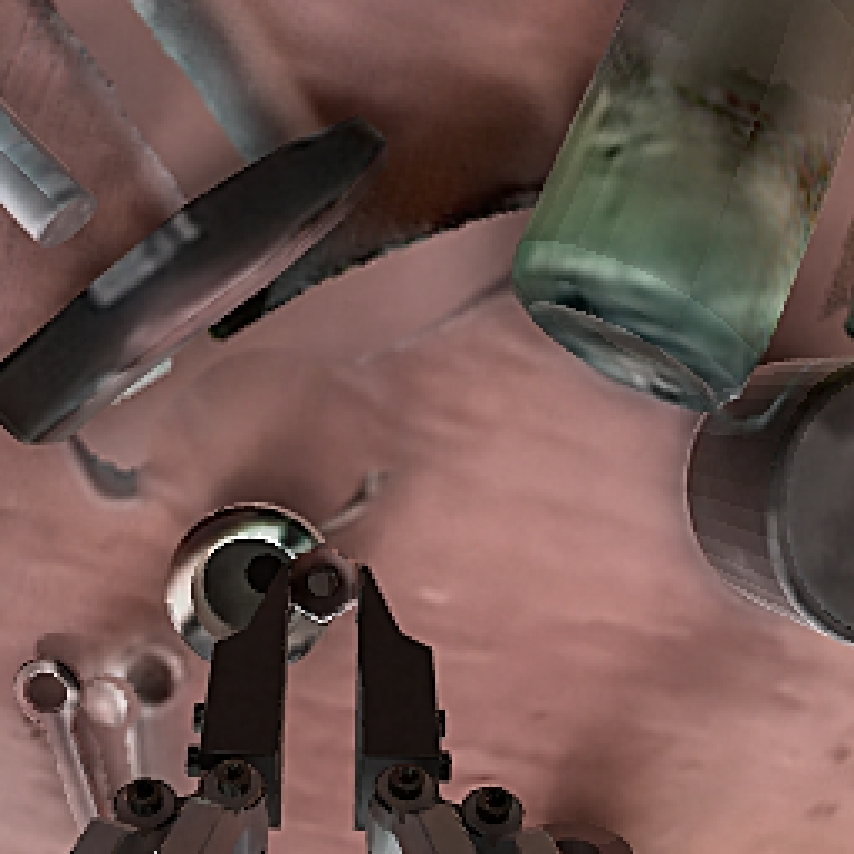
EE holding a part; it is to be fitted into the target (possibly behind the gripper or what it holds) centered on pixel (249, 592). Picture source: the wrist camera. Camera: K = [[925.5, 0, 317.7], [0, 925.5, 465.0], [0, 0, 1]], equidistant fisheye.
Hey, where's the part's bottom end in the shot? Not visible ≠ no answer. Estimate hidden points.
(322, 586)
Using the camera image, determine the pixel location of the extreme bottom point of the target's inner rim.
(250, 649)
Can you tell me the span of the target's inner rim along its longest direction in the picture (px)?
116 px
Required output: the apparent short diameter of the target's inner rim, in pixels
112 px
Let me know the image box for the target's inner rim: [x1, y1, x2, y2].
[192, 535, 307, 648]
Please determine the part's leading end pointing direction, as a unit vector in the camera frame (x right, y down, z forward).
[0.00, 0.24, 0.97]
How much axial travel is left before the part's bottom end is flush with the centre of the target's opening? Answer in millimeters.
Unclear when looking along the axis: about 0 to 12 mm. A side view would help.
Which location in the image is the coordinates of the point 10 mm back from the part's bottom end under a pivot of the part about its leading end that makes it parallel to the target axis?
(321, 595)
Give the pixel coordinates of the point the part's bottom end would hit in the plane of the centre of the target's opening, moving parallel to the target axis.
(322, 582)
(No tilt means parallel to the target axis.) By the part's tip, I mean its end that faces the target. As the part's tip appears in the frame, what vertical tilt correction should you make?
Tip tilted up
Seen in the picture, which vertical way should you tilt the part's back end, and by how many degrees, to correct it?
Down, 16°
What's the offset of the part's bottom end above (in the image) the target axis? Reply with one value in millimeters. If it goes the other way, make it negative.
2.5
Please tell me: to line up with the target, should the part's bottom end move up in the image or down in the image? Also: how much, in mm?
Down, 2.5 mm
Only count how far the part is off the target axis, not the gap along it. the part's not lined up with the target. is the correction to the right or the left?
to the left
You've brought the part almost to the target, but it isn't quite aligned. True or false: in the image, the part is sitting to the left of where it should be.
False
